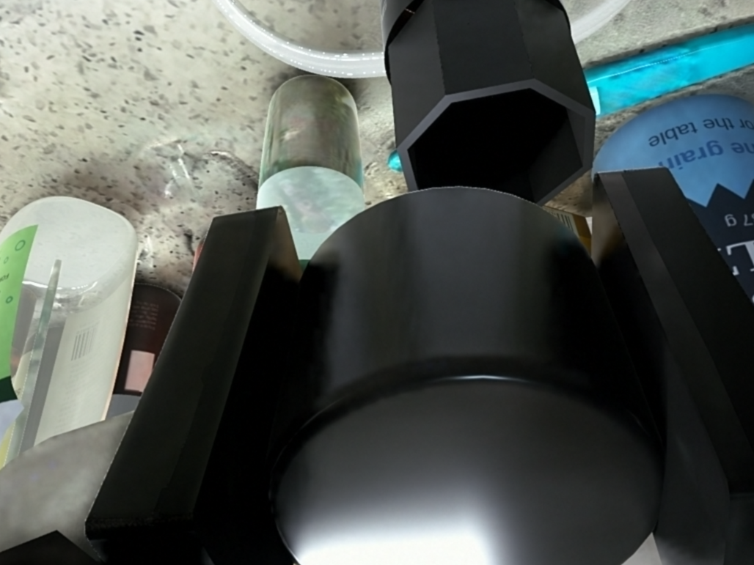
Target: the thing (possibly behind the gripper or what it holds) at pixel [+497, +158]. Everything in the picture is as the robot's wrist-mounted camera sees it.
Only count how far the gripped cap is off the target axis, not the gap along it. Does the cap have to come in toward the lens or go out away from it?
out

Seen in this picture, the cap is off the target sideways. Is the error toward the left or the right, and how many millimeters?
Toward the left, 9.5 mm

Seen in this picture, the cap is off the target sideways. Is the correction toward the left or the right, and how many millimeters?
Toward the right, 9.5 mm

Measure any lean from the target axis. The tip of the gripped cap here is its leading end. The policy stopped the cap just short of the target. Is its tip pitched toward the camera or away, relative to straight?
Its tip is pitched away from the camera.

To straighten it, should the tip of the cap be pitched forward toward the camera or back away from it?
The tip should be pitched forward toward the camera.
